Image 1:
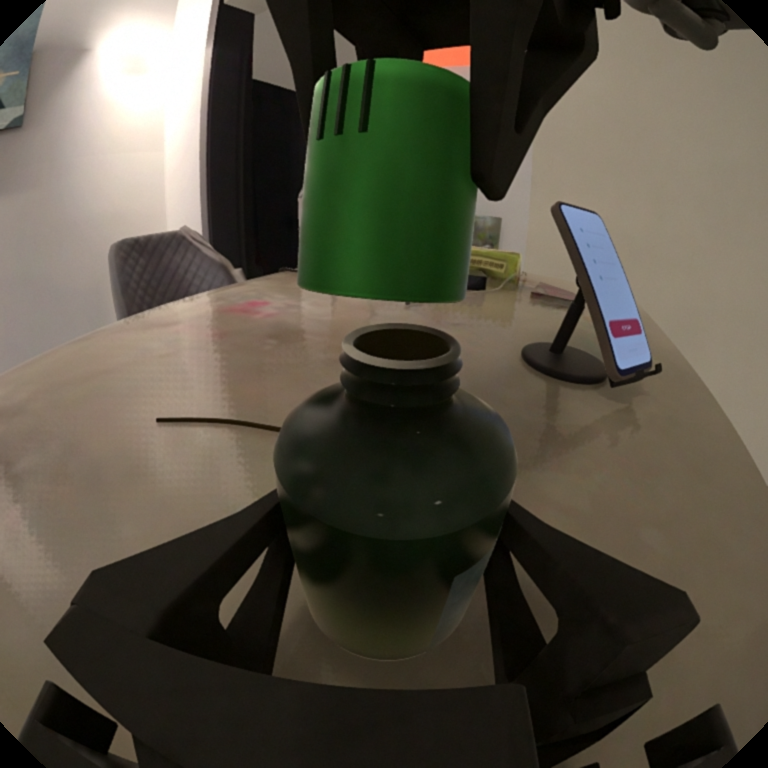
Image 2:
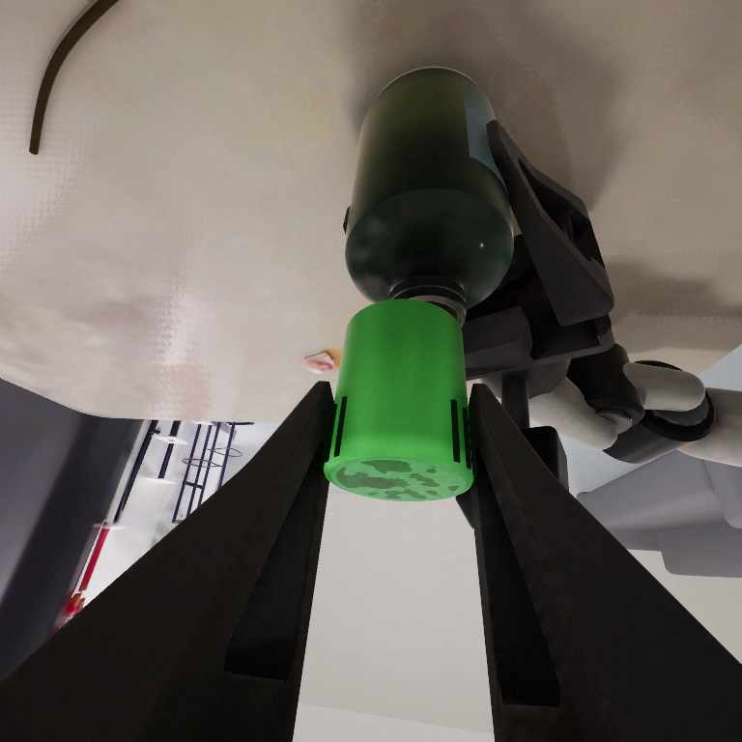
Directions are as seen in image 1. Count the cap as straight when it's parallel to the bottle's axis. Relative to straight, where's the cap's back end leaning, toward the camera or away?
It's leaning away from the camera.
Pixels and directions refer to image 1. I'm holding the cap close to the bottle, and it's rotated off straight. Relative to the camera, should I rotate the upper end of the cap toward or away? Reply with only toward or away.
toward
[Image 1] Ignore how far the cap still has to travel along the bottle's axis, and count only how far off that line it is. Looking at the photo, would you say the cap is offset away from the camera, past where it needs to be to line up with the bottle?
Yes
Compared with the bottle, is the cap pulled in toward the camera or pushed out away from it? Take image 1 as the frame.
Pushed out
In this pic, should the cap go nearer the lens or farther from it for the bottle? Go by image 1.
Nearer
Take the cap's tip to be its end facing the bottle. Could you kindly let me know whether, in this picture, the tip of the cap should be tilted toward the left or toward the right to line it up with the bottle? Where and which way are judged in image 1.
The tip should be tilted toward the right.
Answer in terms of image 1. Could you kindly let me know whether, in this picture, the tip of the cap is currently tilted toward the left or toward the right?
The tip is tilted toward the left.
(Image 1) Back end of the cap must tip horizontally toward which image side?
Left
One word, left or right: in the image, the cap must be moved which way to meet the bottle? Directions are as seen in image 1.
right
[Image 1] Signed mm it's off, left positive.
4.8 mm
